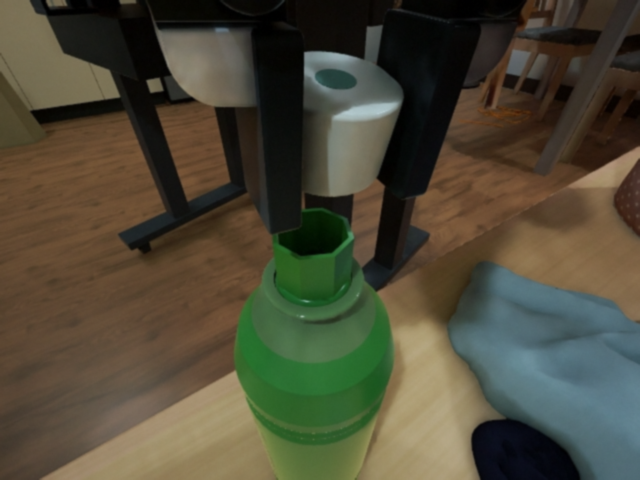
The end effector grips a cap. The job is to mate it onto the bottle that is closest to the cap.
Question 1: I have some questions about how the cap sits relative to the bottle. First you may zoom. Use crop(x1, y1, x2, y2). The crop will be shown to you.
crop(180, 0, 440, 260)
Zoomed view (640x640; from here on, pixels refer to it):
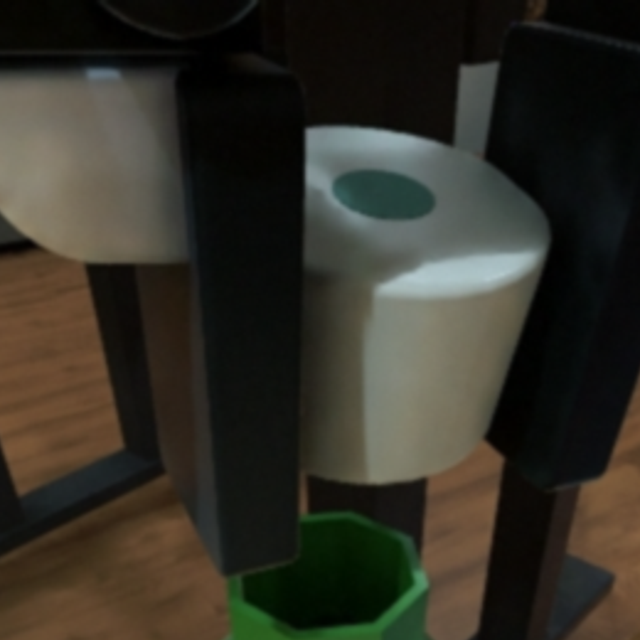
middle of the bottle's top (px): (324, 569)
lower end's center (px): (353, 391)
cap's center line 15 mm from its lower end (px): (374, 256)
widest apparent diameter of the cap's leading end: 278 px
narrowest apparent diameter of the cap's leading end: 171 px
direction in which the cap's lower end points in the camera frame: [-0.12, 0.62, 0.78]
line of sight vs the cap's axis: 54 deg
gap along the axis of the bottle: 19 mm
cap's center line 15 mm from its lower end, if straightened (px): (354, 243)
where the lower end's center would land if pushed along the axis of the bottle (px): (352, 536)

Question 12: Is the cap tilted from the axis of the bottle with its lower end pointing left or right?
left

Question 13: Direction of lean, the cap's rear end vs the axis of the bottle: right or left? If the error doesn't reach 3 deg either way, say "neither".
right

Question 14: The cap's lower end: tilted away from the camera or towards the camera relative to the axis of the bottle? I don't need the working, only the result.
away

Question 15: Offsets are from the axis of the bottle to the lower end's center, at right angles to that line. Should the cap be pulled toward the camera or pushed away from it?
pulled
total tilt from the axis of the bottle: 13 deg
